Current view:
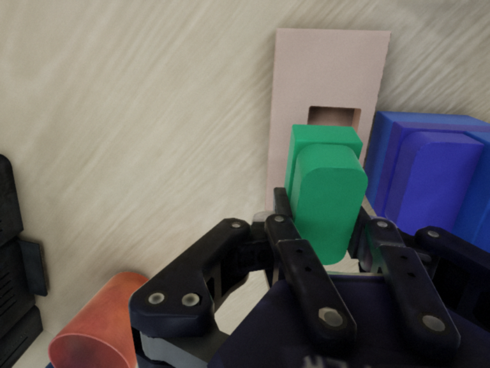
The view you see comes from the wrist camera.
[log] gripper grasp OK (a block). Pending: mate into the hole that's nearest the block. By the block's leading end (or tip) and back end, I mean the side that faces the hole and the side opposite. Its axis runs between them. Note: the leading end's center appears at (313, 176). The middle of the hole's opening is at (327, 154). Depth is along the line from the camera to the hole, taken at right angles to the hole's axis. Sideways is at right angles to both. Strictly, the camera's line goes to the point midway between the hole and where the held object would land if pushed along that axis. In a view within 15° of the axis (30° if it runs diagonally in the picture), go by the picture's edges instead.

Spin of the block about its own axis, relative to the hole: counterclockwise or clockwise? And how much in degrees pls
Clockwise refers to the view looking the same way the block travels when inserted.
1° clockwise
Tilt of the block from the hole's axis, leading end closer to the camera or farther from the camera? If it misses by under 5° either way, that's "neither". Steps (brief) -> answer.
Leading end at (313, 176)
30 mm back along its center line: (321, 210)
If it were straight, that would be at (317, 200)
The difference has a component of 10.4 px farther from the camera
At about 1.82 px/mm, that's 10.4 / 1.82 = 5.7 mm
Its back end leans asin(5.7 / 30) = 11° that way, so its leading end points closer to the camera
Answer: Closer
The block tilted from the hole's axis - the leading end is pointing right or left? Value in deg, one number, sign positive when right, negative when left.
-1
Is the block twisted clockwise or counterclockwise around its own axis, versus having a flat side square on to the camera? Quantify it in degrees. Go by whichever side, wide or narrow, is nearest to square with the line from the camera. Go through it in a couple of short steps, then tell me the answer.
Across its leading end, its midline runs from (285, 175) to (340, 177)
Square to the camera, that would run from (286, 183) to (341, 169)
So it's rolled about 21° clockwise
Answer: 21° clockwise
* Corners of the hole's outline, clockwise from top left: (309, 105), (361, 108), (344, 198), (298, 194)
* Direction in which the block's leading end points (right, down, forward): [0.05, -0.57, 0.82]
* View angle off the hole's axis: 20°
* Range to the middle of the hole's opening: 21.4 cm
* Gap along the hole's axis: 40.1 mm
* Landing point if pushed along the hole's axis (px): (308, 153)
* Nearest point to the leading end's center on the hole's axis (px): (336, 177)
